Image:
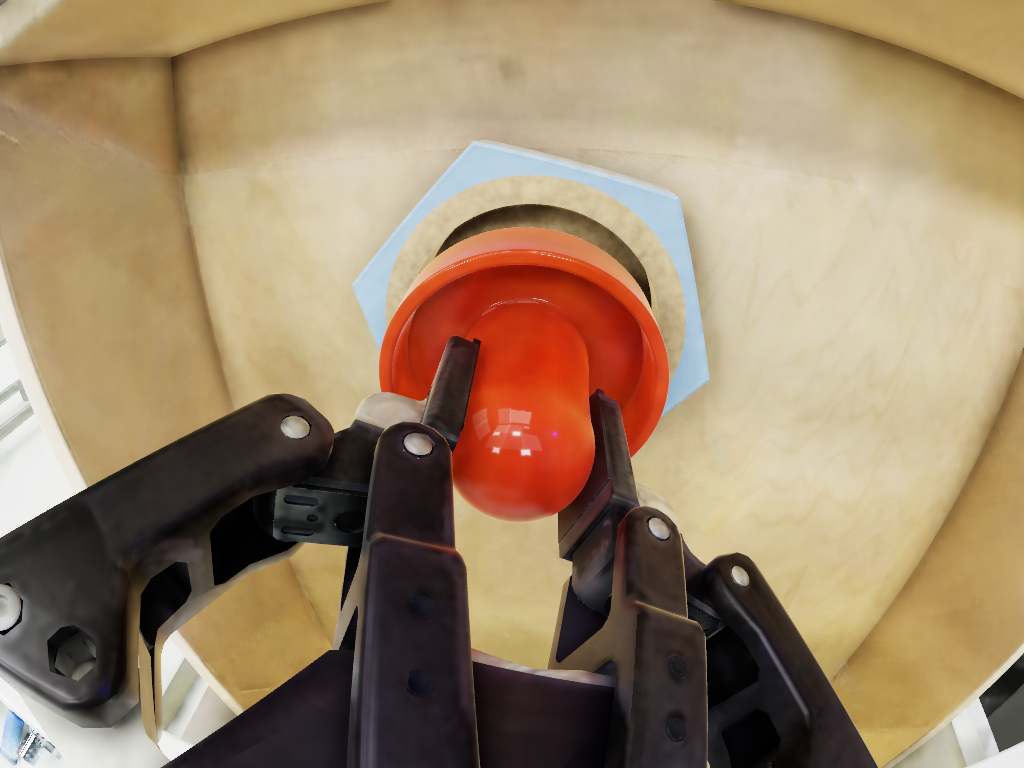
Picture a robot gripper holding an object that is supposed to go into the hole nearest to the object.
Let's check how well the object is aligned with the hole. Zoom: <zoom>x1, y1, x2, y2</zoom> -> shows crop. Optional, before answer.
<zoom>250, 110, 770, 630</zoom>
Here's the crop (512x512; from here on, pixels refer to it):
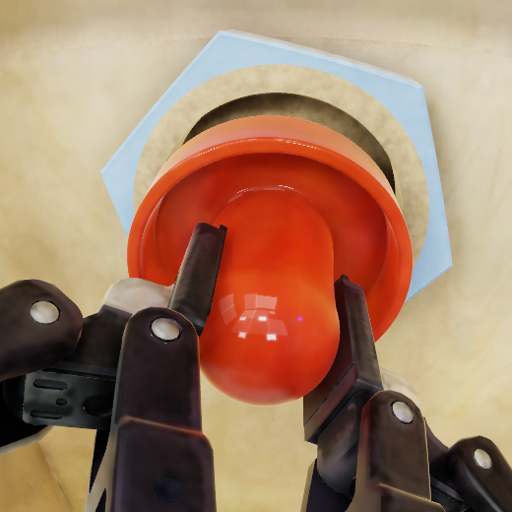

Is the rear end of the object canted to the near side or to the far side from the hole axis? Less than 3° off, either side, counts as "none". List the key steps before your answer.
If it were straight, the object would be seen about 25° from end-on
It's seen about 30° from end-on
Its rear end leans 30 - 25 = 5° to the far side, so its leading end points to the near side
So: Far side

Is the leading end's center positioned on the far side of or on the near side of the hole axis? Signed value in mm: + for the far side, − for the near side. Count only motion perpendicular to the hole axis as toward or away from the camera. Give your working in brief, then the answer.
Leading end at (271, 240), hole at (277, 217)
Gap along the axis ≈ 9.6 mm
Pushed straight in, it lands at (274, 226)
Its miss has a component of 9.8 px to the far side
Scale that way ≈ 3.03 px/mm
Offset = 9.8 / 3.03 = 3.2 mm
So: 3.2

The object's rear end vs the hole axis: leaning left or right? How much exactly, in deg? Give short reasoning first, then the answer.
Leading end at (271, 240)
50 mm back along its center line: (262, 362)
If it were straight, that would be at (246, 345)
The difference has a component of 19.1 px right
At about 4.94 px/mm, that's 19.1 / 4.94 = 3.9 mm
Its rear end leans asin(3.9 / 50) = 4° that way, so its leading end points left
So: Right, 4°
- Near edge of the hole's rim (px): (305, 95)
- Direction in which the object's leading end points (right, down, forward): [0.06, -0.55, 0.83]
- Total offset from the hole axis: 3.3 mm
